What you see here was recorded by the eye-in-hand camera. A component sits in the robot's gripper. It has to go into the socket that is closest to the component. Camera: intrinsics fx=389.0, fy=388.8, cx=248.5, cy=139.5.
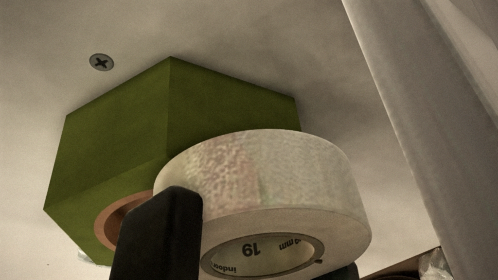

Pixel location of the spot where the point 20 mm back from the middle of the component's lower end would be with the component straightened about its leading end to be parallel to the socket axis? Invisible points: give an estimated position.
[261, 259]
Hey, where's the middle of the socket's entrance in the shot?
[190, 231]
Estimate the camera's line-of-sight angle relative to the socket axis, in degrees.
66.0°
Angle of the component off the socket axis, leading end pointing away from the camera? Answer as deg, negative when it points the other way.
0.6
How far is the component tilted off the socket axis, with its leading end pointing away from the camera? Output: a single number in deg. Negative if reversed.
0.6
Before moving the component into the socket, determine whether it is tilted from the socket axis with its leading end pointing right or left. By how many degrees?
left, 0.8°
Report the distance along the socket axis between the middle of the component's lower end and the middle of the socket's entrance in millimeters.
3.4 mm
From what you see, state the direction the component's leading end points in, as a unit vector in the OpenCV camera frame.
[-0.11, -0.79, 0.60]
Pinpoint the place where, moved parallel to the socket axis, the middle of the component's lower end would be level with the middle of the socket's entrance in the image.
[252, 179]
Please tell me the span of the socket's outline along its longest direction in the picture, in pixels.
169 px
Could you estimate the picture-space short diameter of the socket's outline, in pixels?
70 px
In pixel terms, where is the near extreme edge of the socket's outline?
[182, 190]
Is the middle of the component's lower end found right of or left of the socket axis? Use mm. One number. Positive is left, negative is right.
-20.0
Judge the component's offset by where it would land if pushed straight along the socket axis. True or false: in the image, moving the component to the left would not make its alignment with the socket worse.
True
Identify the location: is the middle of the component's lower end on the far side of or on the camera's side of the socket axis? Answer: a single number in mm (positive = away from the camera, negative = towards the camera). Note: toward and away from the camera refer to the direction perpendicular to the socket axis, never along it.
-32.7
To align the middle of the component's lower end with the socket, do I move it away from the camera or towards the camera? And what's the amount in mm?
away, 32.7 mm
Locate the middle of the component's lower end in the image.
[253, 189]
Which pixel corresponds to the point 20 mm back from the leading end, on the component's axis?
[262, 259]
